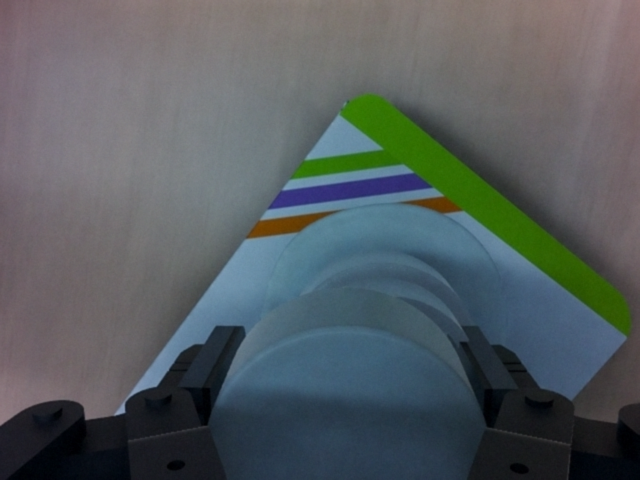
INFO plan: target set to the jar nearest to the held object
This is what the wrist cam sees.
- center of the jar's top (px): (386, 387)
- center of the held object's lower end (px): (346, 401)
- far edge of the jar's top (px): (395, 475)
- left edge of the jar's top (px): (292, 395)
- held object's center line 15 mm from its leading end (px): (346, 438)
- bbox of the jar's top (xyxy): [292, 297, 482, 474]
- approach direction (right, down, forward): [0.03, -0.17, 0.99]
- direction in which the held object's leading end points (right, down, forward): [0.04, -0.23, 0.97]
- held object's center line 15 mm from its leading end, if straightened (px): (346, 434)
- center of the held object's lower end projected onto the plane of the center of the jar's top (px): (345, 388)
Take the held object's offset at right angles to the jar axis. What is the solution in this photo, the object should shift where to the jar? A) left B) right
B
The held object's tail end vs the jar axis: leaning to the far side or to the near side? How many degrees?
4° to the far side
